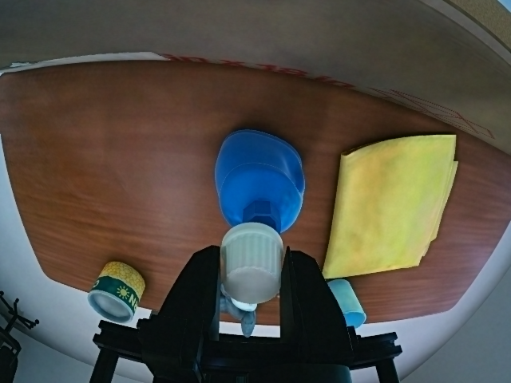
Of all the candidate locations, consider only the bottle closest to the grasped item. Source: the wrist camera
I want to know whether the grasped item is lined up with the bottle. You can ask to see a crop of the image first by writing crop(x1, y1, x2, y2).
crop(180, 150, 320, 290)
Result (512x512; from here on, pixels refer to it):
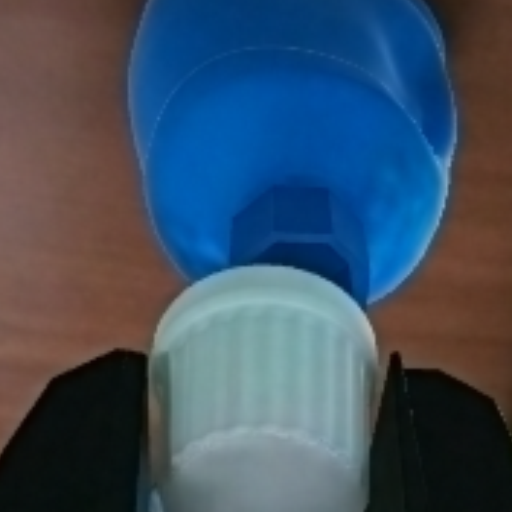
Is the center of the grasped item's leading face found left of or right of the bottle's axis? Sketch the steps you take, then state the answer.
Leading end at (264, 352), bottle at (298, 293)
Gap along the axis ≈ 18.3 mm
Pushed straight on, it lands at (265, 265)
Its miss has a component of 32.1 px left
Scale that way ≈ 7.4 px/mm
Offset = 32.1 / 7.4 = 4.3 mm
Final answer: Left
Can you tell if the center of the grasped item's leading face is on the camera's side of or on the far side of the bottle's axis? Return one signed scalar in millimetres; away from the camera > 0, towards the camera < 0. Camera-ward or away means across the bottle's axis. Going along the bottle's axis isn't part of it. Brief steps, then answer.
Leading end at (264, 352), bottle at (298, 293)
Gap along the axis ≈ 18.3 mm
Pushed straight on, it lands at (265, 265)
Its miss has a component of 28.6 px towards the camera
Scale that way ≈ 6.1 px/mm
Offset = 28.6 / 6.1 = 4.7 mm
Final answer: -4.7
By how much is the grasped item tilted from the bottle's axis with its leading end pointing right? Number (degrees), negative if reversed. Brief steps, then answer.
Leading end at (264, 352)
20 mm back along its center line: (263, 478)
If it were straight, that would be at (263, 478)
The difference has a component of 0.1 px left
At about 10.06 px/mm, that's 0.1 / 10.06 = 0.0 mm
Its back end leans asin(0.0 / 20) = 0° that way
Final answer: 0
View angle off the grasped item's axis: 39 degrees
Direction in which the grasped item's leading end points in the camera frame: [0.00, -0.45, 0.89]
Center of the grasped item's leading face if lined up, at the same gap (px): (301, 382)
